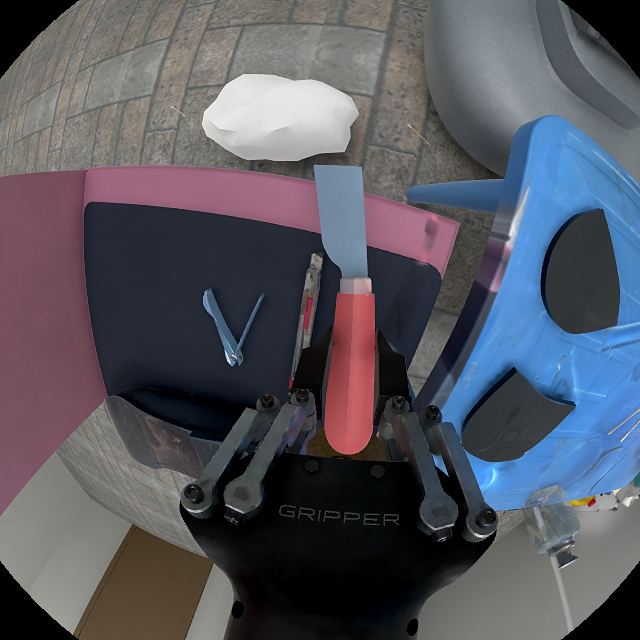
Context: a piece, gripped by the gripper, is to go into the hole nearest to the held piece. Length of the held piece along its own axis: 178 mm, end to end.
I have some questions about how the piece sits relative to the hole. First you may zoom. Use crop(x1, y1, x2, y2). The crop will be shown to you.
crop(260, 320, 490, 550)
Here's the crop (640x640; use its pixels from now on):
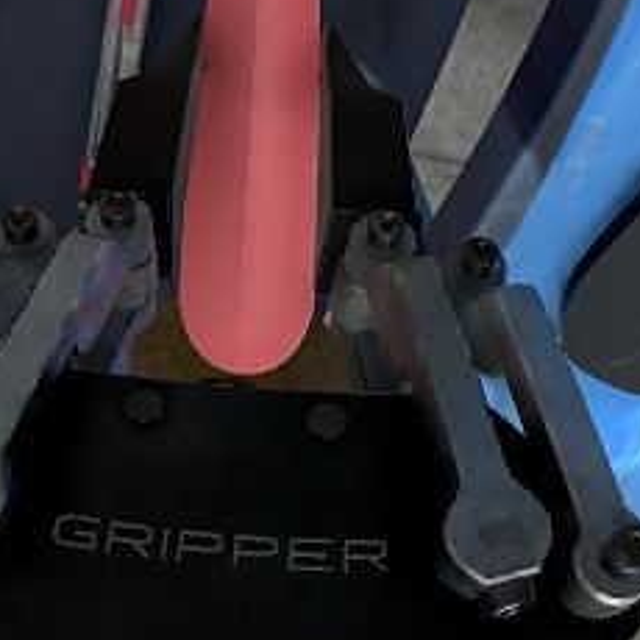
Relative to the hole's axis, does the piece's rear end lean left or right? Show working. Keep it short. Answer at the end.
Leading end at (242, 359)
50 mm back along its center line: (250, 177)
If it were straight, that would be at (286, 205)
The difference has a component of 43.0 px left
At about 4.75 px/mm, that's 43.0 / 4.75 = 9.1 mm
Its rear end leans asin(9.1 / 50) = 10° that way, so its leading end points right
Answer: Left
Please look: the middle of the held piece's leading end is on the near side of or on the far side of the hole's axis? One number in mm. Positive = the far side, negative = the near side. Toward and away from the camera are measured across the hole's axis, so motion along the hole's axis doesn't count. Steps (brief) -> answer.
Leading end at (242, 359), hole at (241, 390)
Gap along the axis ≈ 15.2 mm
Pushed straight in, it lands at (231, 395)
Its miss has a component of 7.9 px to the near side
Scale that way ≈ 2.96 px/mm
Offset = 7.9 / 2.96 = 2.7 mm
Answer: -2.7
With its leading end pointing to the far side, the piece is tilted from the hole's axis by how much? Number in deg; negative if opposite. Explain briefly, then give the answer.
Leading end at (242, 359)
50 mm back along its center line: (250, 177)
If it were straight, that would be at (286, 205)
The difference has a component of 24.6 px to the far side
At about 2.84 px/mm, that's 24.6 / 2.84 = 8.7 mm
Its rear end leans asin(8.7 / 50) = 10° that way, so its leading end points to the near side
Answer: -10
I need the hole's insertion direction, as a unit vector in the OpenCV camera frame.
[-0.12, 0.91, 0.41]
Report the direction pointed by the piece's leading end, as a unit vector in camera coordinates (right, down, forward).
[0.01, 0.98, 0.20]
